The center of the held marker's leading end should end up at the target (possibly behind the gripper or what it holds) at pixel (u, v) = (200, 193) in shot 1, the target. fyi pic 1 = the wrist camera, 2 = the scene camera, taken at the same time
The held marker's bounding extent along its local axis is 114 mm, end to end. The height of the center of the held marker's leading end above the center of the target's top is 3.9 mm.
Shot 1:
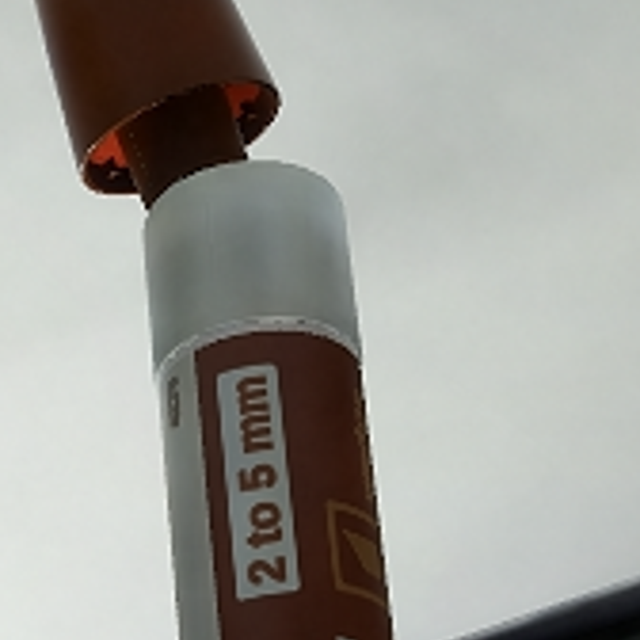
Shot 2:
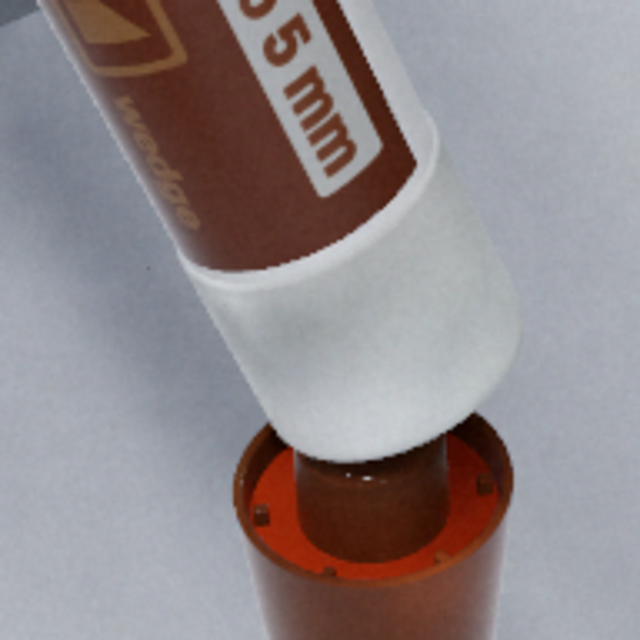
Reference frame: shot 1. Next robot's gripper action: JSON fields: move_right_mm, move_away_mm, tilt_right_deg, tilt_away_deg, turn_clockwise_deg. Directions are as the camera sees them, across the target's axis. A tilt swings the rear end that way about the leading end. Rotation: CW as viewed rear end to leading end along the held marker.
{"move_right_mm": -2.6, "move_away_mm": 0.0, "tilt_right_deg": 12, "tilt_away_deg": 15, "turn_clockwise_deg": 0}
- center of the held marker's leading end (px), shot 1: x=242, y=221
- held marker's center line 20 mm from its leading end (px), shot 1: x=262, y=417
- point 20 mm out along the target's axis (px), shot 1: x=276, y=397
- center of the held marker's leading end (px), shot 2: x=396, y=365
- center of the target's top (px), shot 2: x=367, y=426
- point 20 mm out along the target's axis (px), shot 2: x=352, y=199
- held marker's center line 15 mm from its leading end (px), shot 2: x=308, y=197
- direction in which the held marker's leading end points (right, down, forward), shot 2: [0.48, 0.62, 0.62]
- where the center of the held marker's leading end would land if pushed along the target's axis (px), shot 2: x=398, y=408
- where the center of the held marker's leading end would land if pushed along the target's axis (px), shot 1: x=227, y=182
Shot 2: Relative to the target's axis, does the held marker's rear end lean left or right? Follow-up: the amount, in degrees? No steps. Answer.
19° left
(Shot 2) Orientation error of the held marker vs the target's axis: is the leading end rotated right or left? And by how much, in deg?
19° right
